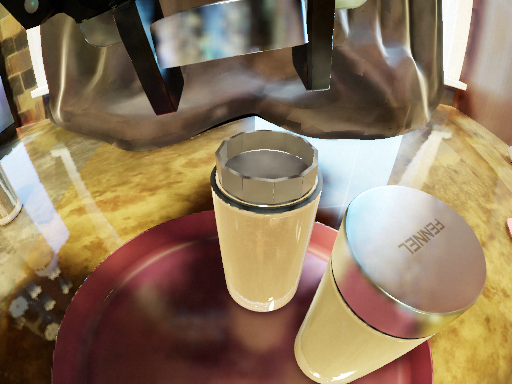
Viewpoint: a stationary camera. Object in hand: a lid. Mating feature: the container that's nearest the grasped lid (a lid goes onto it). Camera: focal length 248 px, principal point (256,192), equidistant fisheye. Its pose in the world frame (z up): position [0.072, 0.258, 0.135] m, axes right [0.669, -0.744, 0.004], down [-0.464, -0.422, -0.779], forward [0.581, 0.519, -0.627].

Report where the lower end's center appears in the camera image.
(233,49)
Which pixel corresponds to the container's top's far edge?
(265,129)
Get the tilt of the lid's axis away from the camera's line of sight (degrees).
86°
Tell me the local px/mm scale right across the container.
2.8
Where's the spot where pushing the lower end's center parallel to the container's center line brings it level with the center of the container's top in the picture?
(236,154)
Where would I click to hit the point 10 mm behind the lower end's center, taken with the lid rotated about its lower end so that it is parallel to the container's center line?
(232,16)
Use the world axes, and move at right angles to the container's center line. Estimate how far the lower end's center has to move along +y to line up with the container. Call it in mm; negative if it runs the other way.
-6.3
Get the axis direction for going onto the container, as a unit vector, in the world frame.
[0.00, 0.00, -1.00]
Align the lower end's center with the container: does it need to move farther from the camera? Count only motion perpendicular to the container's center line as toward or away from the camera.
yes
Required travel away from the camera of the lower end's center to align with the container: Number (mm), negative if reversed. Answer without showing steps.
2.7
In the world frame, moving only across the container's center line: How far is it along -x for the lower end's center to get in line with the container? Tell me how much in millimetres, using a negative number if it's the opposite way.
-9.5
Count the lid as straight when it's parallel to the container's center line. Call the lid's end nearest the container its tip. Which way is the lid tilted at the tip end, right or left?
Right
